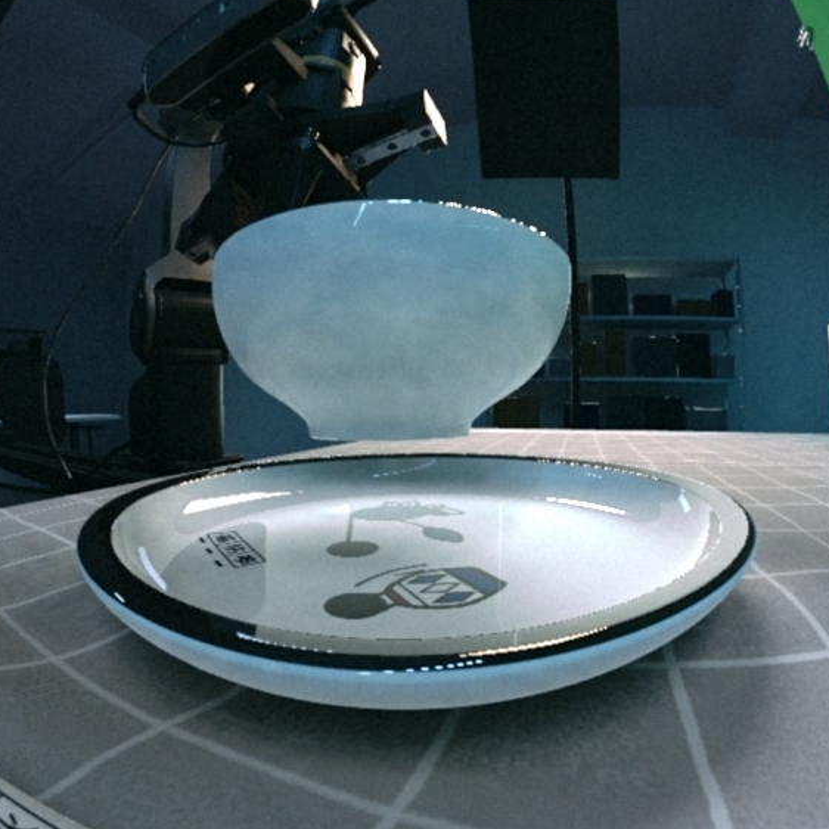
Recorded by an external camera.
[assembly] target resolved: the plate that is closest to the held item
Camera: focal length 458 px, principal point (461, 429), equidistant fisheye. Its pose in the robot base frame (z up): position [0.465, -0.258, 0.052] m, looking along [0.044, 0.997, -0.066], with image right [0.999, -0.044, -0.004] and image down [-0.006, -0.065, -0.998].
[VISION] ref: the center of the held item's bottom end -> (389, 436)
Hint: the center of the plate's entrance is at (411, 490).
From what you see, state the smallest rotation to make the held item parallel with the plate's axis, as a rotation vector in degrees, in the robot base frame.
[1, -1, 0]
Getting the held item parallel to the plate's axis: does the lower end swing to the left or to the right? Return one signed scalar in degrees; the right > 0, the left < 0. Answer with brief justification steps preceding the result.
Lower end at (389, 436)
50 mm back along its center line: (392, 281)
If it were straight, that would be at (389, 280)
The difference has a component of 2.2 px to the right
At about 3.09 px/mm, that's 2.2 / 3.09 = 0.7 mm
Its top leans asin(0.7 / 50) = 1° that way, so its lower end points to the left
=> 1
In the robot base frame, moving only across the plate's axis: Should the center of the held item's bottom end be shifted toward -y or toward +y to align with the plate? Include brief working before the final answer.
Move to the right ≈ 6.7 mm, along [1.00, 0.09, 0.00]
Move away from the viewer ≈ -9.2 mm, along [-0.09, 1.00, 0.00]
y: 6.7 × 0.09 + -9.2 × 1.0 = -8.6 mm
=> -y
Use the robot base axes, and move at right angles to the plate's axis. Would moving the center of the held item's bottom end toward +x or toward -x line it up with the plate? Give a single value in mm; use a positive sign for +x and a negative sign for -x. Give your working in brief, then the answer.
Move to the right ≈ 6.7 mm, along [1.00, 0.09, 0.00]
Move away from the viewer ≈ -9.2 mm, along [-0.09, 1.00, 0.00]
x: 6.7 × 1.0 + -9.2 × -0.09 = 7.5 mm
=> 7.5
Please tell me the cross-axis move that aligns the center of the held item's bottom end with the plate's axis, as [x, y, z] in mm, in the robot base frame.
[7.5, -8.6, 0.0]
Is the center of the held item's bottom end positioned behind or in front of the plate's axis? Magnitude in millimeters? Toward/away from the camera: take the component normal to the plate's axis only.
Can't tell exactly from this view: probably between 4.0 mm behind and 14.0 mm behind. I'd look again from closer, or from another side.
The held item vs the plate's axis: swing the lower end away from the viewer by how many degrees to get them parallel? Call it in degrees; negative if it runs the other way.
1
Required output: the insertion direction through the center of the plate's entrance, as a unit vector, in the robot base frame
[0.00, 0.00, -1.00]
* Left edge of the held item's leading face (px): (310, 435)
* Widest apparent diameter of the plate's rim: 633 px
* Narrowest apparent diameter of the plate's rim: 183 px
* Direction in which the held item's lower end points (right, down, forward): [-0.01, 1.00, 0.04]
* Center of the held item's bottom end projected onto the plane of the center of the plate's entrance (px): (390, 484)
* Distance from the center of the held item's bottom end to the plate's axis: 11.4 mm
